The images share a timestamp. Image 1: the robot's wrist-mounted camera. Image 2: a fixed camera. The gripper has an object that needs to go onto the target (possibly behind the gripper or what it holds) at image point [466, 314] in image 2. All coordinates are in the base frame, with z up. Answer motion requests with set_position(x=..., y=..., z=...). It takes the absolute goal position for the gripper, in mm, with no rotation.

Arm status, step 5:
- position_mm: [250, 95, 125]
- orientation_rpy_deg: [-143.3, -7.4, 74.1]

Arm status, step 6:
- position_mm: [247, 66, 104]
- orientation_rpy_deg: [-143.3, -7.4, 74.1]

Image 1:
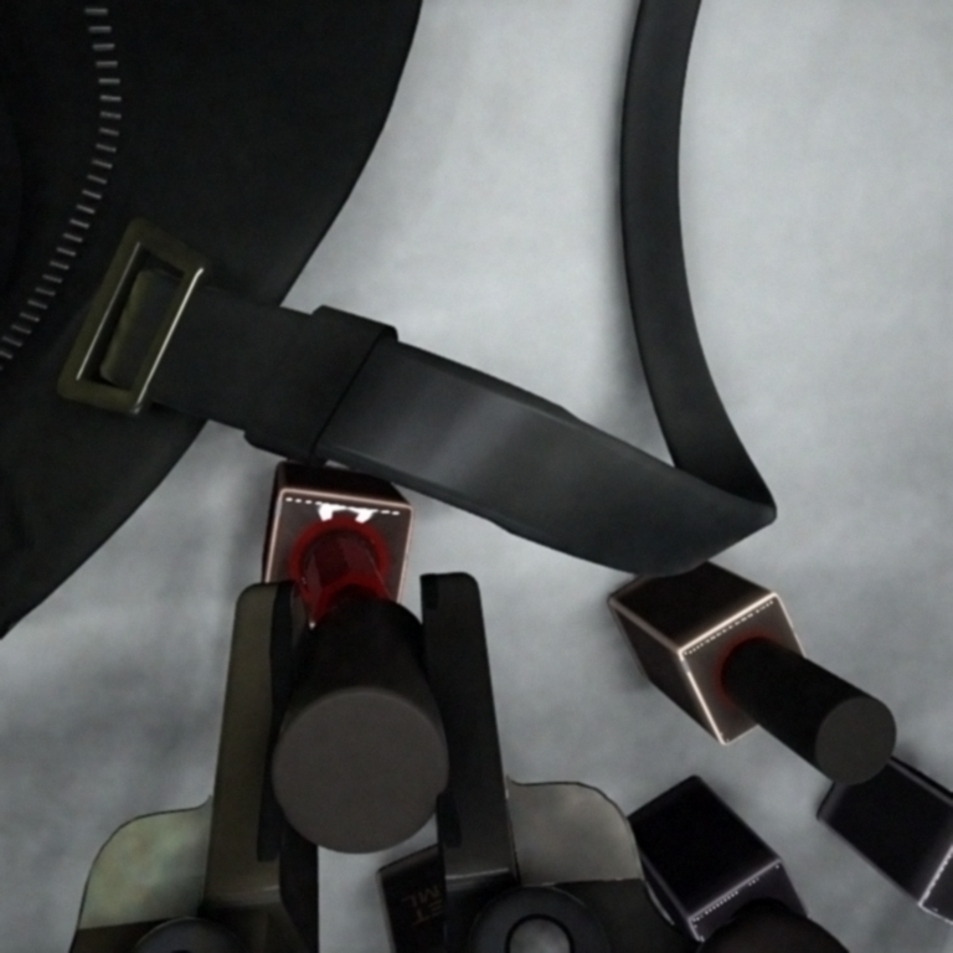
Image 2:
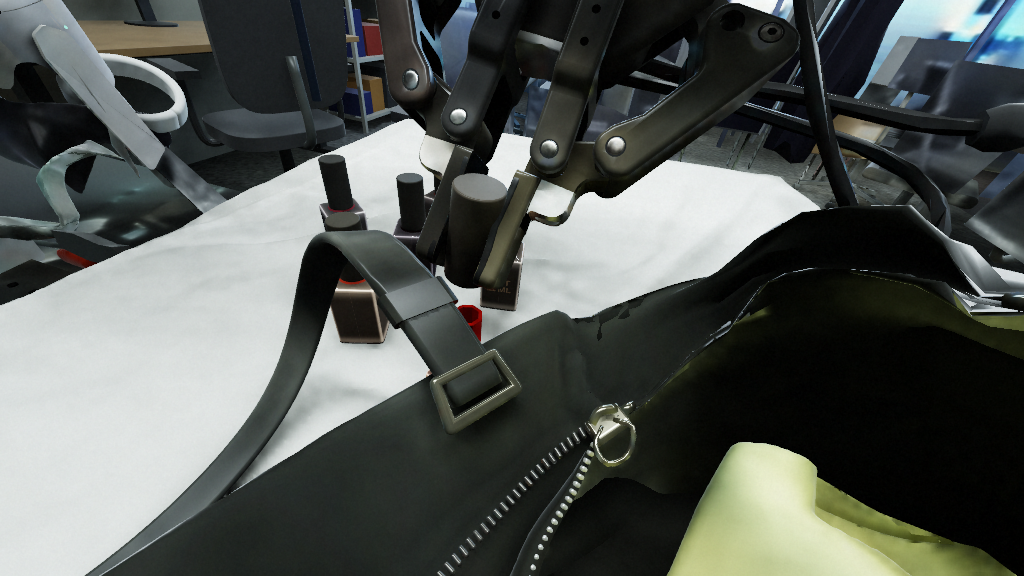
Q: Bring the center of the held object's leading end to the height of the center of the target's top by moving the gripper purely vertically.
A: set_position(x=247, y=66, z=83)
